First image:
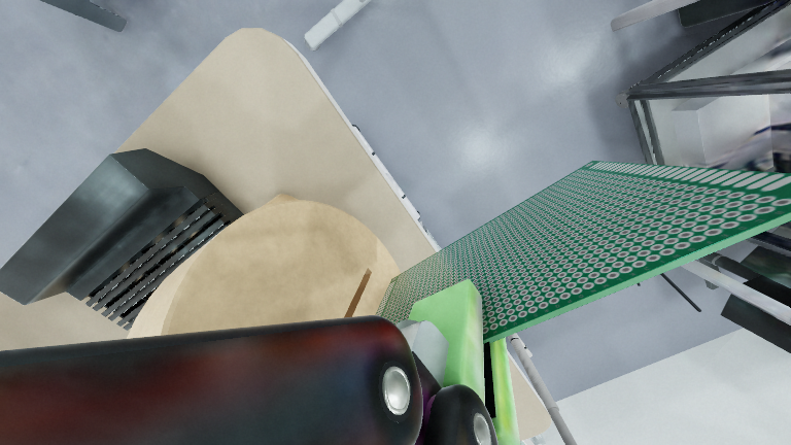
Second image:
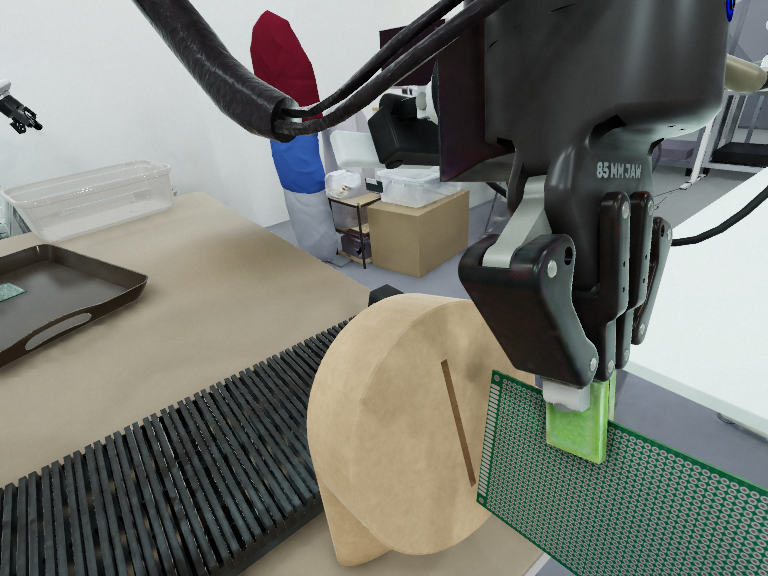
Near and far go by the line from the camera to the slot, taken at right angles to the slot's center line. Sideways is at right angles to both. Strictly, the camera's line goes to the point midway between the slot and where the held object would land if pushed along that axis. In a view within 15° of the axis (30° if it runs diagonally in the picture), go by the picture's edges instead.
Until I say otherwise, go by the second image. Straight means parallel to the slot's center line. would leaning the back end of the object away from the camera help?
no

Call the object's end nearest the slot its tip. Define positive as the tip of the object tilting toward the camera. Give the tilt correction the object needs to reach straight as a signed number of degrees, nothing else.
-11

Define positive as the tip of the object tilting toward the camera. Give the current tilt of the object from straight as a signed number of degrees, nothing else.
11

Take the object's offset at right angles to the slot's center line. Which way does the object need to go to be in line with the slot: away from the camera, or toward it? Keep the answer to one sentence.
It needs to go away from the camera.

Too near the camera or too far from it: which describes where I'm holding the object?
Too near the camera.

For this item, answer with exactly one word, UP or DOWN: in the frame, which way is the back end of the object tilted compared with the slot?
DOWN

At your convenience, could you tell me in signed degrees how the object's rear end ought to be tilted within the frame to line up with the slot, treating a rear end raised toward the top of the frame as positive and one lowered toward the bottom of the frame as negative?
+5°

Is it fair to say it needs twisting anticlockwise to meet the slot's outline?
Yes

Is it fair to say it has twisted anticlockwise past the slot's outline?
No
